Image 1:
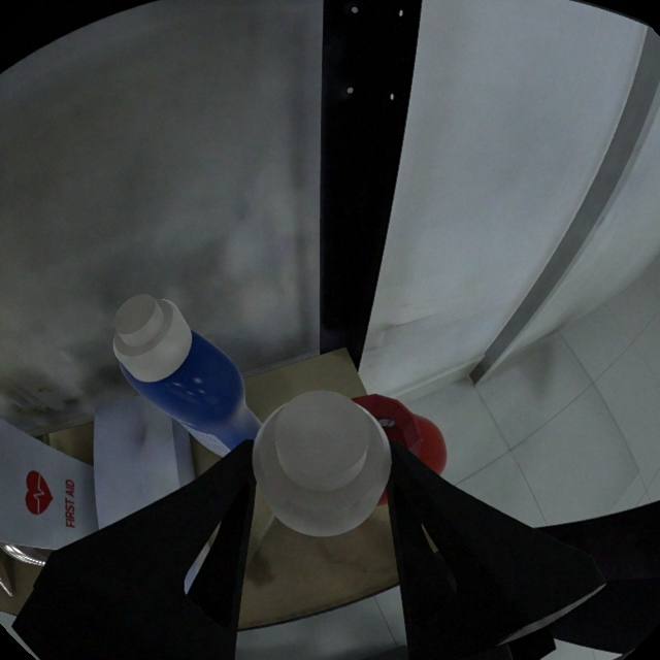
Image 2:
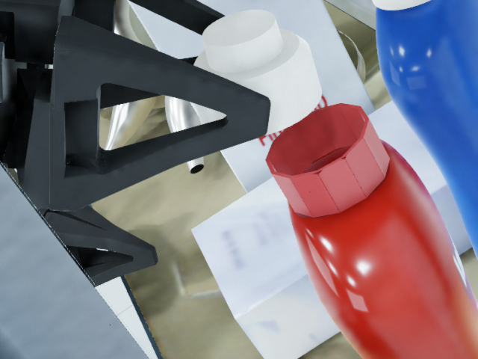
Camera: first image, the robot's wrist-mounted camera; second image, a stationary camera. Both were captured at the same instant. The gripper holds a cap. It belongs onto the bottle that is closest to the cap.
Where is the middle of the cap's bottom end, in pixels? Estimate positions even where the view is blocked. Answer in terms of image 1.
(321, 474)

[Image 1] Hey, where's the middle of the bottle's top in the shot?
(375, 438)

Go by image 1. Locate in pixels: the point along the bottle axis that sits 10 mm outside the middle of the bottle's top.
(379, 431)

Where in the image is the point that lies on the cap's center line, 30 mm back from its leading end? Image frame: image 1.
(321, 435)

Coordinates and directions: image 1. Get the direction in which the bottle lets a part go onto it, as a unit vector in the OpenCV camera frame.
[-0.03, 0.58, 0.81]

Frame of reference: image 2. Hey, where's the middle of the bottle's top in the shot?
(316, 139)

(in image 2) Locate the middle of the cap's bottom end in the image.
(260, 104)

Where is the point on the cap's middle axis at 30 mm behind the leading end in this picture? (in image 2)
(240, 35)

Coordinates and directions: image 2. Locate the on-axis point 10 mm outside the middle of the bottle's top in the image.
(304, 118)

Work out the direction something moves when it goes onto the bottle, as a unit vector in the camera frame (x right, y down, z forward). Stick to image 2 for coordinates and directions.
[0.46, 0.73, 0.51]

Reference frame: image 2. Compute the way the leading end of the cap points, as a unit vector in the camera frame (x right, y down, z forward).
[0.25, 0.80, 0.55]

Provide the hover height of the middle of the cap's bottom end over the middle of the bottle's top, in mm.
10.2 mm

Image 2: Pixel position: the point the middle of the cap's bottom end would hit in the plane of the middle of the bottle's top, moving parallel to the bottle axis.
(272, 125)

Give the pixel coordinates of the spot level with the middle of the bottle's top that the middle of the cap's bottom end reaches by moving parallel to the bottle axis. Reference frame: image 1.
(321, 477)

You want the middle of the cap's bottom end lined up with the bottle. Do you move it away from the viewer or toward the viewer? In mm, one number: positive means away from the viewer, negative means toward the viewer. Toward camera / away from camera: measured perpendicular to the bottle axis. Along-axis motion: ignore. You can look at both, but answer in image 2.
-25.3

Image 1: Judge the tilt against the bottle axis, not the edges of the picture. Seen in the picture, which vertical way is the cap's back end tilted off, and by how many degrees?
Up, 12.6°

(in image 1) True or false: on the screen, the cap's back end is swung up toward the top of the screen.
True

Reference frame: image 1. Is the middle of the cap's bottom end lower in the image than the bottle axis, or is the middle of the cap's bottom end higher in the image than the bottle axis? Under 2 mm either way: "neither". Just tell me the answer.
Lower

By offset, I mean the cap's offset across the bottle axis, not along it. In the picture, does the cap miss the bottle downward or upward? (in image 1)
It misses downward in the picture.
